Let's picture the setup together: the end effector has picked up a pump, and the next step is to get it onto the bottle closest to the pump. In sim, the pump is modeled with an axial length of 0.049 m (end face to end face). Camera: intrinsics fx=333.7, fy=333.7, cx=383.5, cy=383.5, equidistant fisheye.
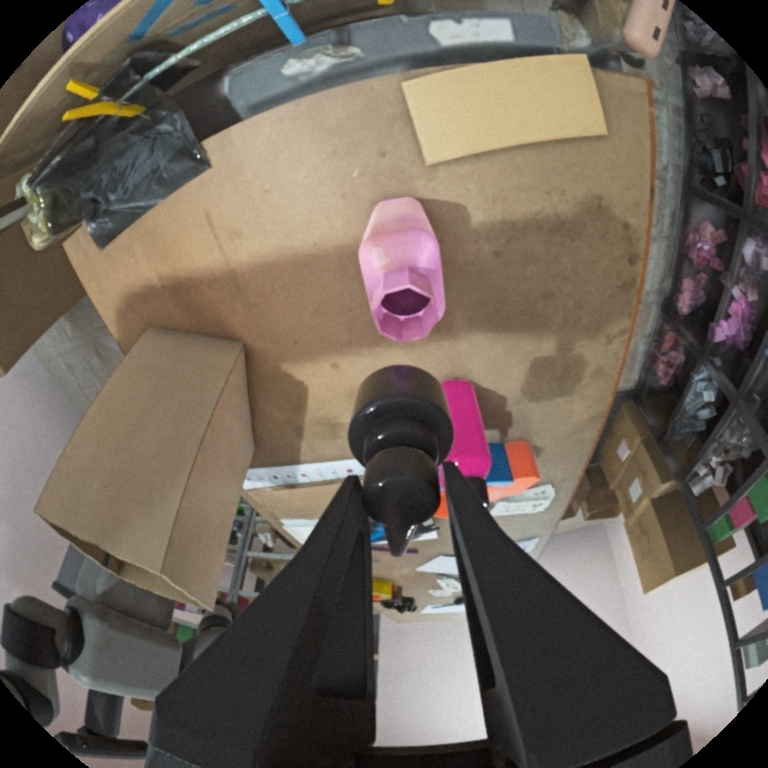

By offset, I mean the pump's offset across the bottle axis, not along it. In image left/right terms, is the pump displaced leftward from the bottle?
Yes

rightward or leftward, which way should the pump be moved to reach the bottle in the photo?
rightward

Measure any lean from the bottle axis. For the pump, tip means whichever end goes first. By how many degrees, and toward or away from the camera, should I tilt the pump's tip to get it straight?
14 degrees, toward the camera.

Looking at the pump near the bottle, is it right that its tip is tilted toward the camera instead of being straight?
No

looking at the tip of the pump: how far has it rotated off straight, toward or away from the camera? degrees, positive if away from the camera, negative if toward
+14°

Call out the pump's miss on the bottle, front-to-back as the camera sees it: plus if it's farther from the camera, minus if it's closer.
+17.9 mm

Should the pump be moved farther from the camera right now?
No
